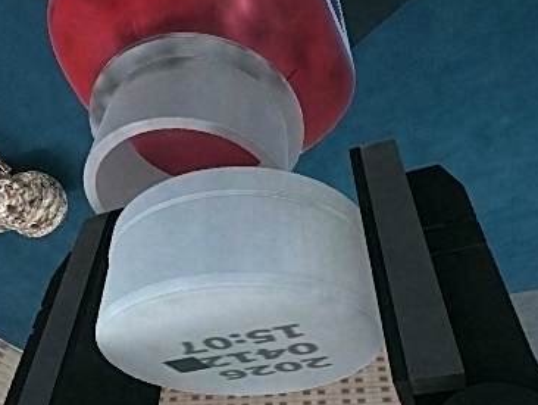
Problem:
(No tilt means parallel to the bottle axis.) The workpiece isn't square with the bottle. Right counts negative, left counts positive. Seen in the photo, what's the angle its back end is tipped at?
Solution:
-2.5°
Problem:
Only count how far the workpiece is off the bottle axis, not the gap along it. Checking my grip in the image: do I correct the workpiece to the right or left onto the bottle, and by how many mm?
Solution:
Left, 10 mm
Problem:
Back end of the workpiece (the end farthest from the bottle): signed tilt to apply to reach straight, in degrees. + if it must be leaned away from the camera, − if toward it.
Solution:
-3.4°
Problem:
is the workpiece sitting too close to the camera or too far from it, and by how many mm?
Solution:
too far from the camera, 2 mm
